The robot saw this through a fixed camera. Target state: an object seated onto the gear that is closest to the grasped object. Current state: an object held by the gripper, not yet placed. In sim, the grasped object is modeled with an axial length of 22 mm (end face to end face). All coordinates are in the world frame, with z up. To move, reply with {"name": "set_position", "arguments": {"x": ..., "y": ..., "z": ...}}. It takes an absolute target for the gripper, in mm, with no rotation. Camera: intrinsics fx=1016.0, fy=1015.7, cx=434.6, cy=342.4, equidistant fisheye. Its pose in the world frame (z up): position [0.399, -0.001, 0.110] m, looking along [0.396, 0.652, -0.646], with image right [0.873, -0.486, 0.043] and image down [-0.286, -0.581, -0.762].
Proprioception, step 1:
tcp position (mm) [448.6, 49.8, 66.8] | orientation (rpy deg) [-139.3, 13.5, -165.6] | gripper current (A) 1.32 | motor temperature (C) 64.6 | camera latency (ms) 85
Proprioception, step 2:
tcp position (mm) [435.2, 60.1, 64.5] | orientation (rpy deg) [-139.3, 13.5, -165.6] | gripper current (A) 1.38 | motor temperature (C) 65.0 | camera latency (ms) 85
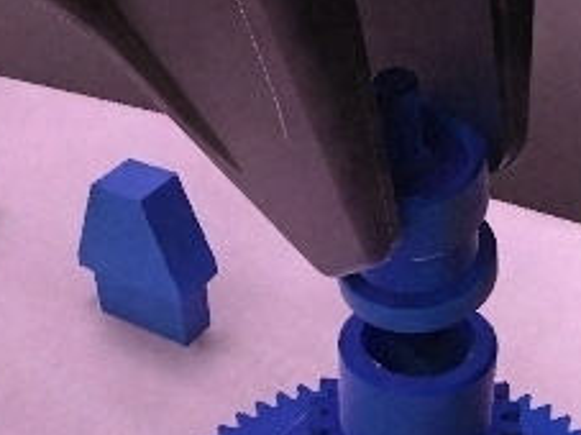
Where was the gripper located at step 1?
[448.6, 49.8, 66.8]
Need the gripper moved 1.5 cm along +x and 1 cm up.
{"name": "set_position", "arguments": {"x": 450.2, "y": 60.1, "z": 74.5}}
